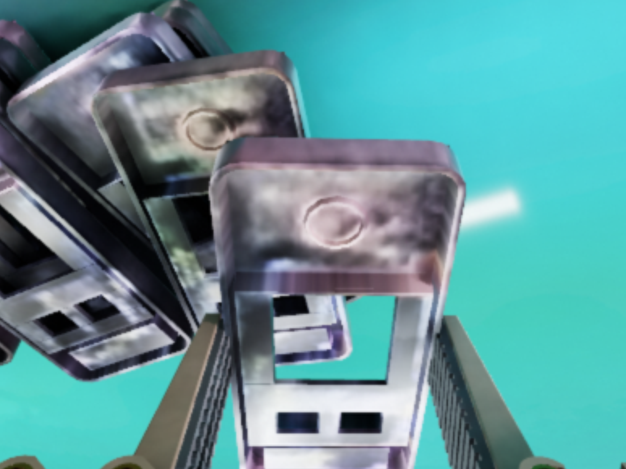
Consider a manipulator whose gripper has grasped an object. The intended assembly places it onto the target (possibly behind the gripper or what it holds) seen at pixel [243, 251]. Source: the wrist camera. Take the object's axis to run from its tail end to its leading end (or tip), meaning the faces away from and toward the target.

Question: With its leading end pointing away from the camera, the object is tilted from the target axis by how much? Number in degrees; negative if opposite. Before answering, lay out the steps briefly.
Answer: Leading end at (331, 324)
10 mm back along its center line: (331, 354)
If it were straight, that would be at (331, 355)
The difference has a component of 1.1 px towards the camera
At about 2.2 px/mm, that's 1.1 / 2.2 = 0.5 mm
Its tail end leans asin(0.5 / 10) = 3° that way, so its leading end points away from the camera
=> 3
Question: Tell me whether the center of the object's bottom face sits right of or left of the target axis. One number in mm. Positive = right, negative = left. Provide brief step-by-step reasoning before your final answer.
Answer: Leading end at (331, 324), target at (243, 251)
Gap along the axis ≈ 28.6 mm
Pushed straight on, it lands at (331, 251)
Its miss has a component of 88.1 px right
Scale that way ≈ 3.09 px/mm
Offset = 88.1 / 3.09 = 28.5 mm
=> 28.5
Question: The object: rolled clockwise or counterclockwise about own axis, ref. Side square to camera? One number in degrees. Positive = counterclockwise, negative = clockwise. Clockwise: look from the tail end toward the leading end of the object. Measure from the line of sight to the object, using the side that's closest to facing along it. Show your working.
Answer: Across its leading end, its midline runs from (234, 324) to (427, 325)
Square to the camera, that would run from (234, 326) to (427, 323)
So it's rolled about 2° clockwise
=> -2
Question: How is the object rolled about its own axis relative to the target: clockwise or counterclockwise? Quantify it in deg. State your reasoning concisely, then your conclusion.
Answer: Across its leading end, its midline runs from (234, 324) to (427, 325)
Matched to the target, that would run from (237, 335) to (427, 314)
So it's rolled about 10° clockwise
=> clockwise, 10°
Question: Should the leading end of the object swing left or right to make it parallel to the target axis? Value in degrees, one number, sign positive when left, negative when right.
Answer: 0
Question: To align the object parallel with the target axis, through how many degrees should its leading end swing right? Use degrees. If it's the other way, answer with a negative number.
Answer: 0
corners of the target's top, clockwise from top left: (77, 91), (289, 63), (355, 361), (212, 374)
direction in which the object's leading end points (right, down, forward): [-0.02, -0.57, 0.82]
